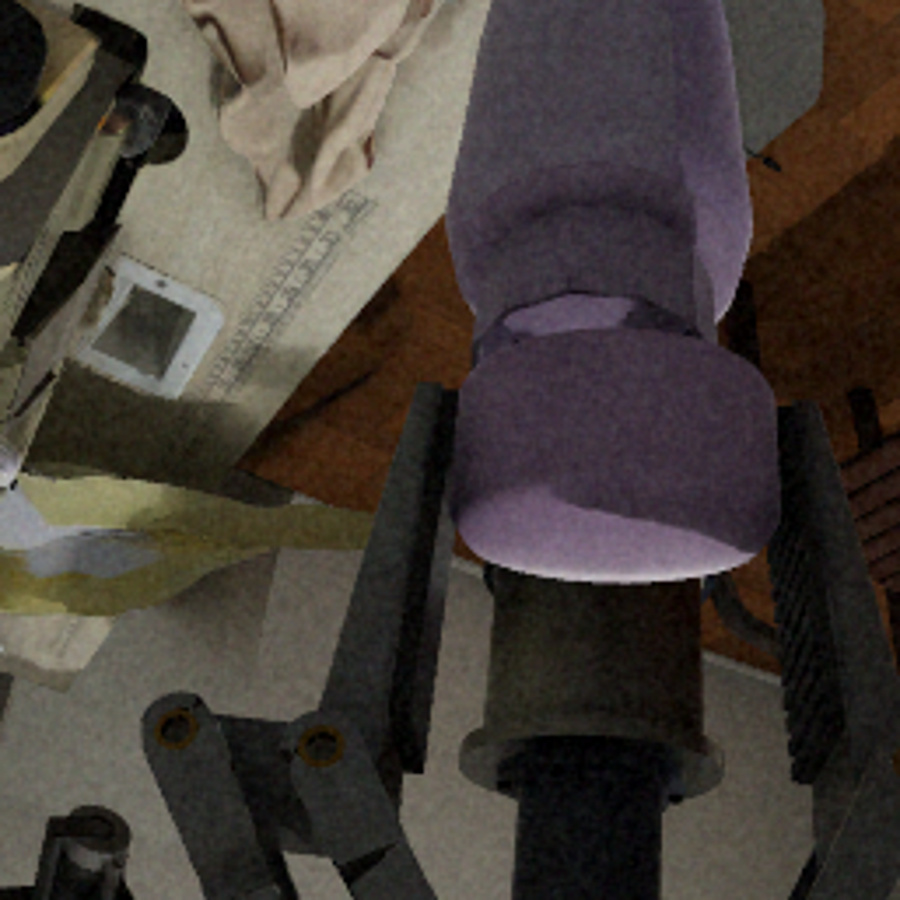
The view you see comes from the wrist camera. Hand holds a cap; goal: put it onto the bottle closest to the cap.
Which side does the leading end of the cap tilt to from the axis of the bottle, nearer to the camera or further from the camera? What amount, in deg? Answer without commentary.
Nearer, 14°
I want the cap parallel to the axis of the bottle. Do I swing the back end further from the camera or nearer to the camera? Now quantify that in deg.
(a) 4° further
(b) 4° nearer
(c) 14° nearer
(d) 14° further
c
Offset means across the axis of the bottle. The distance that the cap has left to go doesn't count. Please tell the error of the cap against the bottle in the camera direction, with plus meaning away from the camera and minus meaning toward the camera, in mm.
-13 mm
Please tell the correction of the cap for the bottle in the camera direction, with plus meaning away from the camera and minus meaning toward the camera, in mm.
+13 mm
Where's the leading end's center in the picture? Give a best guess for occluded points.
(616, 401)
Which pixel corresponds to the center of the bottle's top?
(592, 377)
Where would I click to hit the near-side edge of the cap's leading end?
(621, 324)
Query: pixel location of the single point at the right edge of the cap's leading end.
(771, 404)
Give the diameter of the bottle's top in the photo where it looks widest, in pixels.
246 px
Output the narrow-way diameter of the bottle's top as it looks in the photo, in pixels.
158 px
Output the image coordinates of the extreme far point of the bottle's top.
(591, 449)
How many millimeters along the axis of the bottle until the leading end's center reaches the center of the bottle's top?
16 mm
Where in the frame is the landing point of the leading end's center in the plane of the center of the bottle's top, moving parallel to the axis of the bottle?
(618, 334)
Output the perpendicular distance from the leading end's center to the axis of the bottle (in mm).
14 mm
